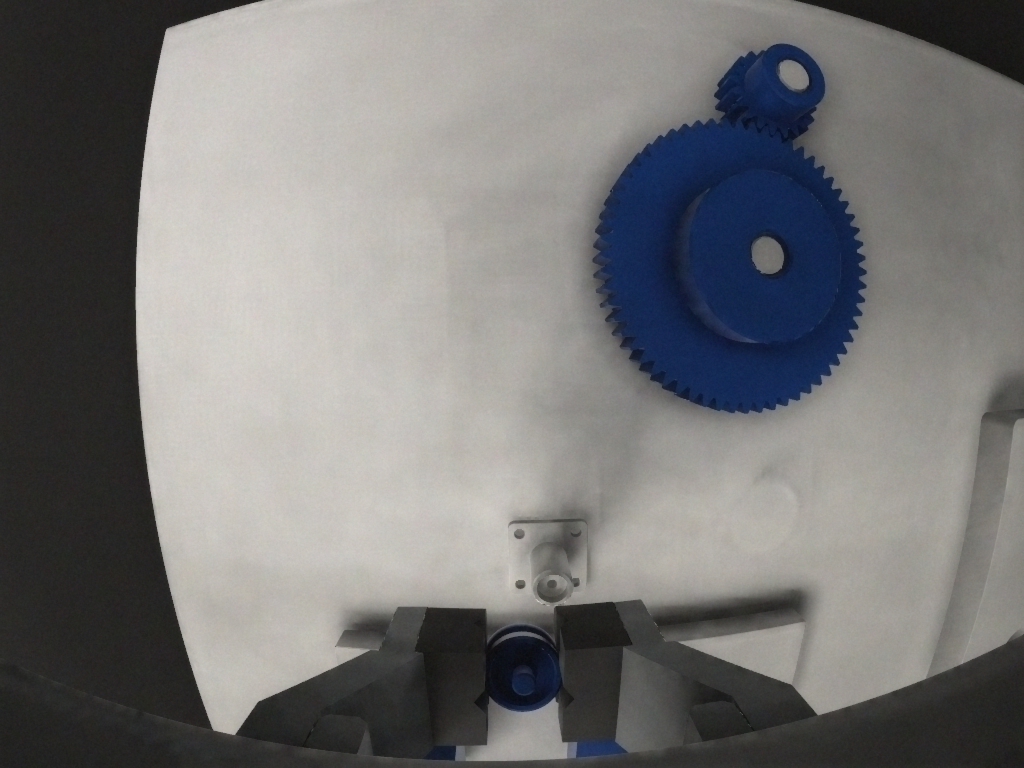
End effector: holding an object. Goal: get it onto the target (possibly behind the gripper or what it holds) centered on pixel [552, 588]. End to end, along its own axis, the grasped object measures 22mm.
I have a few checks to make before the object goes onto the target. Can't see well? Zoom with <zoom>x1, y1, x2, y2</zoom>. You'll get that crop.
<zoom>370, 488, 650, 768</zoom>
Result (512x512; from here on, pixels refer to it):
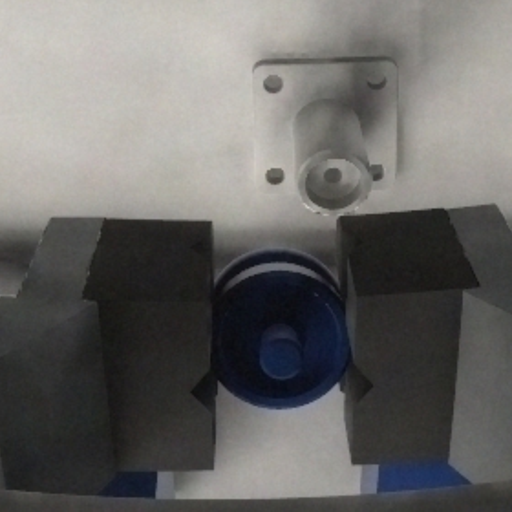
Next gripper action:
Tilt the object's rear end 3 degrees left and 24 degrees to the far side, pivoting on its leading end. Shift the object 7 mm right and 8 mm to the near side. Then guide it straight on.
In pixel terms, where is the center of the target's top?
[334, 184]
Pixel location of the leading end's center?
[275, 312]
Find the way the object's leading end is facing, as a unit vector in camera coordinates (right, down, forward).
[-0.01, 0.33, 0.94]
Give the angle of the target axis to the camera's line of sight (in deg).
28 degrees
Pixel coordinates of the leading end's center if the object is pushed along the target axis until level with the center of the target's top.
[274, 250]
